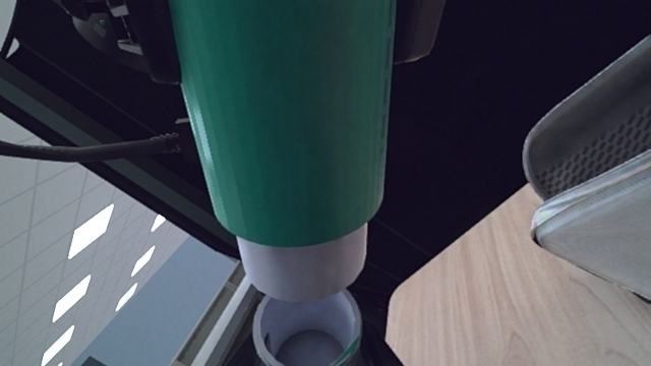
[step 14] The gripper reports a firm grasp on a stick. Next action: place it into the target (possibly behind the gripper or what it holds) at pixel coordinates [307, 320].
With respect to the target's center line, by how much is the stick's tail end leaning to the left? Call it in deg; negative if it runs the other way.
1

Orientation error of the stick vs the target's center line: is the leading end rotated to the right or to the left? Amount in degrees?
Right, 1 degree

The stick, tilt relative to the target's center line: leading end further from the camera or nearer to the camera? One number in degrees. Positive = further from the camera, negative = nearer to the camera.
-9

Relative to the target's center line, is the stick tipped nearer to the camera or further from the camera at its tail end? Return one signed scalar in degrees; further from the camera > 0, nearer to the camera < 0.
9

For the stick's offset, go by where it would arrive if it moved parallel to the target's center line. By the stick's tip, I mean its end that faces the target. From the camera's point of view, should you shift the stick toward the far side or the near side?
The far side

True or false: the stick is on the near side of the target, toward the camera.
True

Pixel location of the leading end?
[304, 251]

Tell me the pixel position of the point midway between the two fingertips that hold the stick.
[290, 8]

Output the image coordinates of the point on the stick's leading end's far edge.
[302, 213]

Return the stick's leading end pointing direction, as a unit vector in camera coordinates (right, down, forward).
[0.03, 0.83, 0.55]

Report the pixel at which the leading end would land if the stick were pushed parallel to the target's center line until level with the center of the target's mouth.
[309, 332]

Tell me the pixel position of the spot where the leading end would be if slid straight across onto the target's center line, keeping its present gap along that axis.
[301, 238]

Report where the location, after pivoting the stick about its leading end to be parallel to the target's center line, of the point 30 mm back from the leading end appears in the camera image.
[293, 80]
